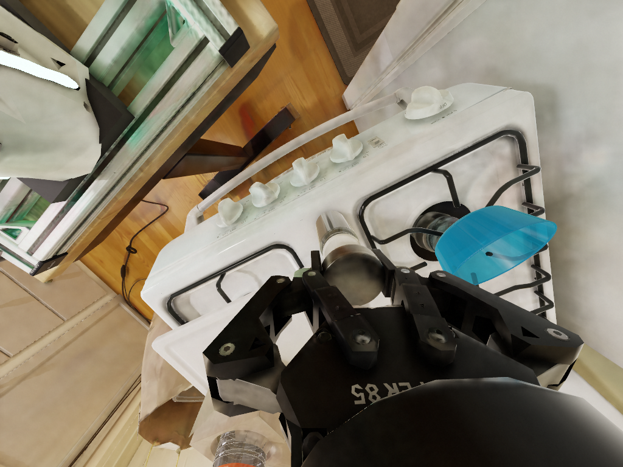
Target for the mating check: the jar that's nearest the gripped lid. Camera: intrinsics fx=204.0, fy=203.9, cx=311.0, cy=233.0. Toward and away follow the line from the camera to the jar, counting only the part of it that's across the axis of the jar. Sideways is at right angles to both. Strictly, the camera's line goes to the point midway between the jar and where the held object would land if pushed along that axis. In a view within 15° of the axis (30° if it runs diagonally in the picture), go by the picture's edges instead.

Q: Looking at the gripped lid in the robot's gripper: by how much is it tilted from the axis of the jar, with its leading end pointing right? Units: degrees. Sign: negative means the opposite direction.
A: -0.3

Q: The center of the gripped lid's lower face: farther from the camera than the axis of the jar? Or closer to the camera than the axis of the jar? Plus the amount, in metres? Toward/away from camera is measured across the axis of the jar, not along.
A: Closer, 0.012 m

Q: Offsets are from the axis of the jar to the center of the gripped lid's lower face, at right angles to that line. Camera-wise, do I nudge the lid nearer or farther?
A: farther

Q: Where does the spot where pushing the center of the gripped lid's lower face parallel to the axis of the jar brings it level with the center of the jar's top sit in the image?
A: (338, 243)

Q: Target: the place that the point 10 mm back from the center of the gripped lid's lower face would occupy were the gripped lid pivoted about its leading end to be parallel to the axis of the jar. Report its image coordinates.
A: (352, 278)

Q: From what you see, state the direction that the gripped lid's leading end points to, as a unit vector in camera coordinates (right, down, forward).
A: [-0.05, -0.35, 0.94]

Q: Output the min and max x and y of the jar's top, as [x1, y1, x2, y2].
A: [323, 235, 362, 271]

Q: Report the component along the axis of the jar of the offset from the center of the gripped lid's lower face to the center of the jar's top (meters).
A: 0.050 m

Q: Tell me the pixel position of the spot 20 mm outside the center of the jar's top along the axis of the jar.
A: (347, 263)

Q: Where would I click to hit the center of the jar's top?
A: (343, 254)

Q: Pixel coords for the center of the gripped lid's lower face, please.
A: (349, 270)

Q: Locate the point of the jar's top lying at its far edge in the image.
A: (349, 269)
